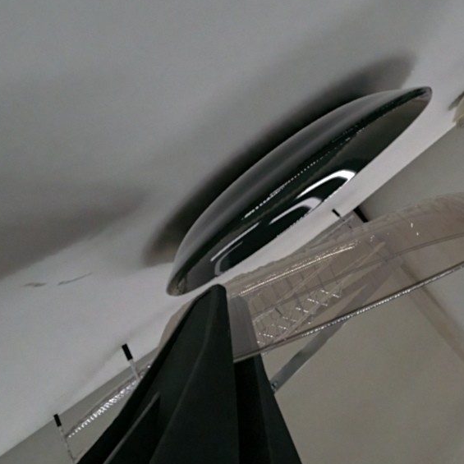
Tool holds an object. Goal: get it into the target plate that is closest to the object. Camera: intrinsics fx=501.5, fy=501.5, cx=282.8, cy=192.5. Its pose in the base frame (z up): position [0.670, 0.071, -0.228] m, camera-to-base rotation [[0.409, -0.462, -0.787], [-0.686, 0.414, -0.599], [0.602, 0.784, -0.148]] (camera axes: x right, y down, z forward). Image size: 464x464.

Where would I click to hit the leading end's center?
(312,245)

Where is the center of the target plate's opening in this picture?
(304,199)

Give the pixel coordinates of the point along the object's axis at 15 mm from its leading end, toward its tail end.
(326,279)

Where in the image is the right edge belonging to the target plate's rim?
(424,106)

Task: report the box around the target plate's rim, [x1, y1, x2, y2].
[176, 95, 427, 291]

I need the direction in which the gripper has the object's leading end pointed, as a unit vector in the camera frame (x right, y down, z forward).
[-0.38, -0.91, 0.14]

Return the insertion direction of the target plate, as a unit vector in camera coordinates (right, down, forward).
[-0.60, -0.78, 0.15]

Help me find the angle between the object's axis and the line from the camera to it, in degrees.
89

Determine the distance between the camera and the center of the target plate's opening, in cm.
24.4 cm

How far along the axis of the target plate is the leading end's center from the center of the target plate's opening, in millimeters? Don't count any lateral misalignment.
21 mm

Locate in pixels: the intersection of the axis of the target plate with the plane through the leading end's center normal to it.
(331,233)

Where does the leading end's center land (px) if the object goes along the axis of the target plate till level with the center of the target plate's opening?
(282,206)

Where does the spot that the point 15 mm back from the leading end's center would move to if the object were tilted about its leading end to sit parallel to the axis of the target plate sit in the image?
(334,274)

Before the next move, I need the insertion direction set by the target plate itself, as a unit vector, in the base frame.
[0.00, 0.00, -1.00]

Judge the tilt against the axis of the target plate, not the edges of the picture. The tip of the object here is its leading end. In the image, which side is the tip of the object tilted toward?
Right

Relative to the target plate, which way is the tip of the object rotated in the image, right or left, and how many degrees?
Right, 15 degrees

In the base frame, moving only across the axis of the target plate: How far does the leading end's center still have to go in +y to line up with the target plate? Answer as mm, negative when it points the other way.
-26

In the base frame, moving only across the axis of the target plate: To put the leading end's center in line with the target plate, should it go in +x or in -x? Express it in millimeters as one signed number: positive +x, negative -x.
-17

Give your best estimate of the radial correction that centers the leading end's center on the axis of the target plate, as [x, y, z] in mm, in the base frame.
[-17.3, -26.2, 0.0]

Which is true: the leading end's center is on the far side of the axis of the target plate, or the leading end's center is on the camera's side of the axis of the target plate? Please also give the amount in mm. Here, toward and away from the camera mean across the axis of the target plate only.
Hard to tell from this view: probably between 44 mm to the camera's side and 26 mm to the camera's side. I'd look again from closer, or from another side.

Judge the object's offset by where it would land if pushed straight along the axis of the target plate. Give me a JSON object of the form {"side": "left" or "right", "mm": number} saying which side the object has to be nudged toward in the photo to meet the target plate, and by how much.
{"side": "right", "mm": 10}

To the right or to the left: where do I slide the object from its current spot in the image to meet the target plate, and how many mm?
To the right, 10 mm

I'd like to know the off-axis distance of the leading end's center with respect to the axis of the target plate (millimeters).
31
